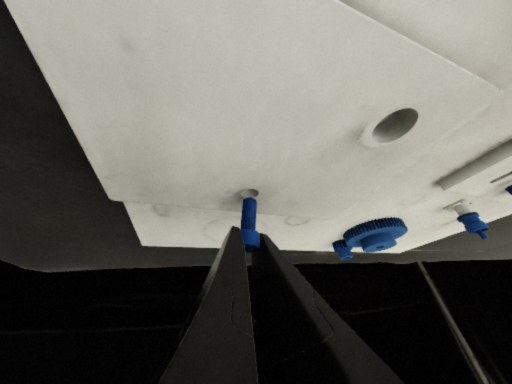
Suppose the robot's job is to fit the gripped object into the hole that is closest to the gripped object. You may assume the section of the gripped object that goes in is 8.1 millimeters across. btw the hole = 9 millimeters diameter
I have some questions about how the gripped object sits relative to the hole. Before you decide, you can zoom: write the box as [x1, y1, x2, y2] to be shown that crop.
[170, 180, 270, 280]
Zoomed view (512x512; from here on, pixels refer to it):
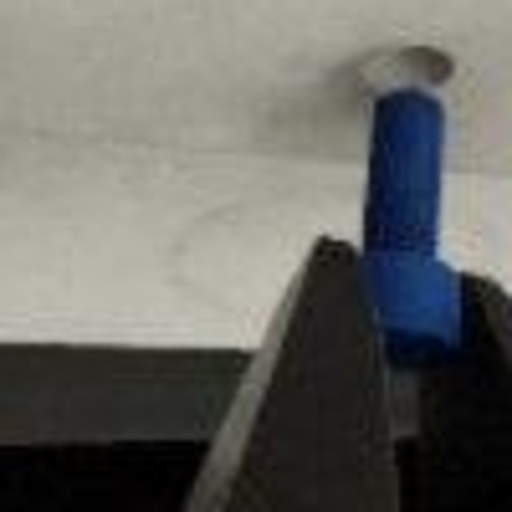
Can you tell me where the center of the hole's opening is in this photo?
(414, 70)
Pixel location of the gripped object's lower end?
(409, 108)
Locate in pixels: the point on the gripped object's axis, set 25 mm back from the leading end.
(393, 321)
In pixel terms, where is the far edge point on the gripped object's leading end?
(410, 128)
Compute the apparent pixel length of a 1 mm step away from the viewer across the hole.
4.9
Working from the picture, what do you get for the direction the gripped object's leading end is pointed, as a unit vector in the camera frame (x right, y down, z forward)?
[0.04, -0.81, 0.59]
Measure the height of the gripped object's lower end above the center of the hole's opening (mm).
4.1 mm
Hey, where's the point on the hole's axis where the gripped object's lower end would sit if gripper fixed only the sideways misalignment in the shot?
(417, 100)
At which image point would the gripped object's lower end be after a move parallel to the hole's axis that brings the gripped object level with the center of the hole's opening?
(407, 79)
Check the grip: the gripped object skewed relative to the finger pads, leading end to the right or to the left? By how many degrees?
left, 1°
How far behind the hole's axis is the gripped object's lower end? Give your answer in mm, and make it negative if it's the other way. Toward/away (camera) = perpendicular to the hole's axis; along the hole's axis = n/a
1.7
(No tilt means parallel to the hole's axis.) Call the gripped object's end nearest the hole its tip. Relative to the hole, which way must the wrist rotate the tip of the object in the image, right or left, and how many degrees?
Left, 7 degrees
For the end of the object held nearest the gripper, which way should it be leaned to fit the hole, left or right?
right
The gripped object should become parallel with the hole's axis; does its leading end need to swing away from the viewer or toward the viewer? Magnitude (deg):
toward, 1°
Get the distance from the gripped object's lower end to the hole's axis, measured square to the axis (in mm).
1.9 mm
